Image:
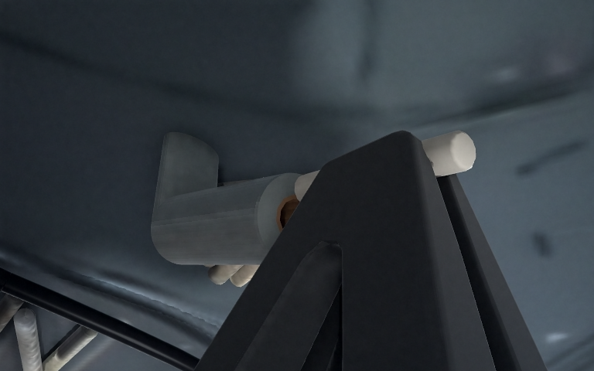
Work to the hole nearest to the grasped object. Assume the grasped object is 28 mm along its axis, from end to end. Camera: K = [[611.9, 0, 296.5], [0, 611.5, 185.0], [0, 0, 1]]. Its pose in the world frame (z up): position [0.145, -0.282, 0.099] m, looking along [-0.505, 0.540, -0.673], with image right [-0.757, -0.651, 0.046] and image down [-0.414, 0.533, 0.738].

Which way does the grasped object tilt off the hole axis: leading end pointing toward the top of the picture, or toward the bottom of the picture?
down
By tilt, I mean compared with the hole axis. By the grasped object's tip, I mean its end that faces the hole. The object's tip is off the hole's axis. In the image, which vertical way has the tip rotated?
Down
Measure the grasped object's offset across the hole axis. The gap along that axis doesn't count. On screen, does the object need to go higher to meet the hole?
No
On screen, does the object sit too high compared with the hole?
Yes
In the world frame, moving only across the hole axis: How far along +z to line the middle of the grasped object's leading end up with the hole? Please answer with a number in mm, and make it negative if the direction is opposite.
3.0
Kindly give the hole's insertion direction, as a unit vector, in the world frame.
[0.00, 0.87, -0.49]
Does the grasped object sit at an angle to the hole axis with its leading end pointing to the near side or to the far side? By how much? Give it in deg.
2.7° to the near side
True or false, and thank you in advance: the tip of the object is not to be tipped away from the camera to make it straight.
False
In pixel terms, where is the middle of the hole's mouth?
(295, 218)
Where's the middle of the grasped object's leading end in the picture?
(304, 190)
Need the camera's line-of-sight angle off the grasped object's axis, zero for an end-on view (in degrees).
40.4
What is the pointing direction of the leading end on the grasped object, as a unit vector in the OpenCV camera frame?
[-0.62, 0.17, 0.77]
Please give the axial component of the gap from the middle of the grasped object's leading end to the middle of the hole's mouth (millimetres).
2.9
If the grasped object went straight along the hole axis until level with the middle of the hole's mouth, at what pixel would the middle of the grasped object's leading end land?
(293, 192)
